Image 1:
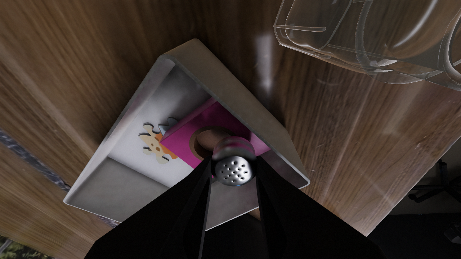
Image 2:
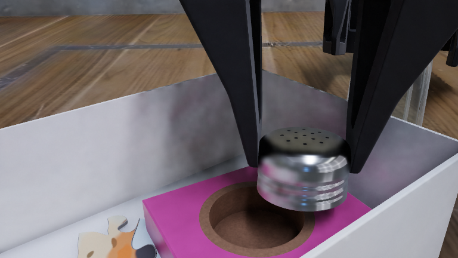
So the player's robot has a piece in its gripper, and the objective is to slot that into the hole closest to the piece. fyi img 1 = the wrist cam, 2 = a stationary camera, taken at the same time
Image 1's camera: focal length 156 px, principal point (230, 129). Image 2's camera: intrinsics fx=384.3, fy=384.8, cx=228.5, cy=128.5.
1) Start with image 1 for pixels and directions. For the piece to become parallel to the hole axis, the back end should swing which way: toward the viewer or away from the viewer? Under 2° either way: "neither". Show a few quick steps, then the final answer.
If it were straight, the piece would be seen about 45° from end-on
It's seen about 36° from end-on
Its back end leans 45 - 36 = 9° toward the viewer, so its leading end points away from the viewer
Answer: Away

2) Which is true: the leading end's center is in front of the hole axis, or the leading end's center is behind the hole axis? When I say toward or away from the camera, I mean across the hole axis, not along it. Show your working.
Image 1: leading end at (233, 154), hole at (215, 146)
Image 2: leading end at (301, 189), hole at (256, 214)
Let g be the gap along the axis, d the offset away from image 1's camera, and s the offset to the right in image 1
s ≈ 16.3 mm
In image 1 it looks 3.8 mm out along the axis: 0.67 g + 0.74 d - 0.07 s = 3.8
In image 2 it looks 9.8 mm out along the axis: 0.77 g - 0.63 d - 0.1 s = 9.8
Solving: g = 11.7 mm, d = -3.9 mm
Answer: In front
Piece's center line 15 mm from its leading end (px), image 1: (234, 166)
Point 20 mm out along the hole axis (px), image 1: (212, 164)
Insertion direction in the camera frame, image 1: [0.02, -0.58, 0.81]
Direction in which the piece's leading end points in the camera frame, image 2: [0.00, 0.95, 0.31]
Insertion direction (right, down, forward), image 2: [0.02, 0.89, 0.45]
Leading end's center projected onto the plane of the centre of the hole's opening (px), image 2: (299, 213)
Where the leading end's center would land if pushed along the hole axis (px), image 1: (234, 144)

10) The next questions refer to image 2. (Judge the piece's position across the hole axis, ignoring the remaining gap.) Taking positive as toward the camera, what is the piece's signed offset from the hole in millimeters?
-2.5 mm

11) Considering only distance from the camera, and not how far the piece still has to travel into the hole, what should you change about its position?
Move it closer to the camera
